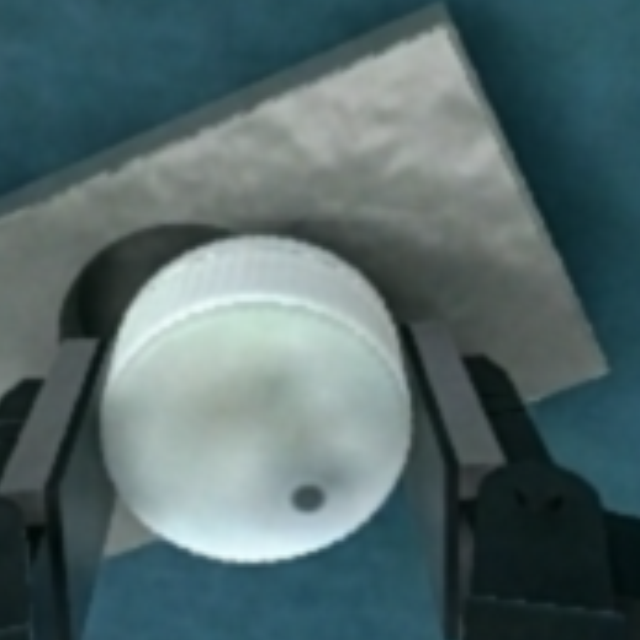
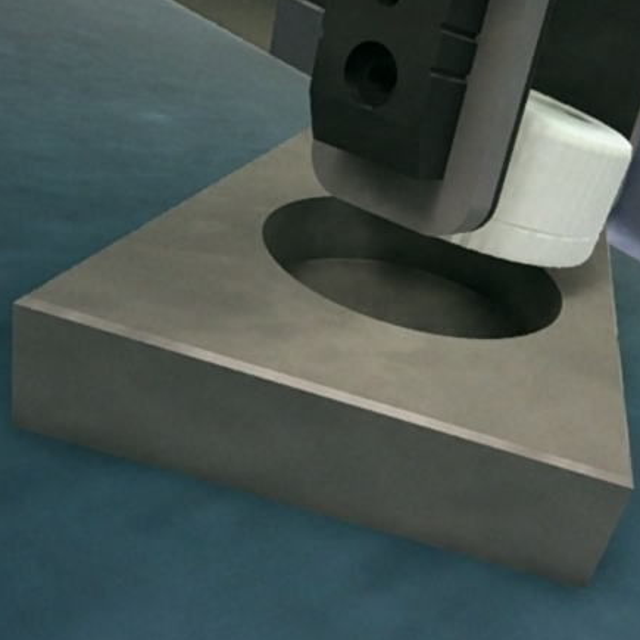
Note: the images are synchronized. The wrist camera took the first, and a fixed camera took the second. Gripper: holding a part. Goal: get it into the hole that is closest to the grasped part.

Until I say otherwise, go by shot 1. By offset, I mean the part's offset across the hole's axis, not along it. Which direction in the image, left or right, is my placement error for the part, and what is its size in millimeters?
Right, 10 mm

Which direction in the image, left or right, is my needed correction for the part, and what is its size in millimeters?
Left, 10 mm

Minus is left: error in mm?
10 mm

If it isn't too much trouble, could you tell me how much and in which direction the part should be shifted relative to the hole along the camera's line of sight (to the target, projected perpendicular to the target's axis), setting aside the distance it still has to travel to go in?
4 mm away from the camera

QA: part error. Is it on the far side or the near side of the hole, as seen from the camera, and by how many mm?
Near side, 4 mm

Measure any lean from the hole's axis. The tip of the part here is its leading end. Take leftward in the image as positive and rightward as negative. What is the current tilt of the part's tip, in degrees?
6°
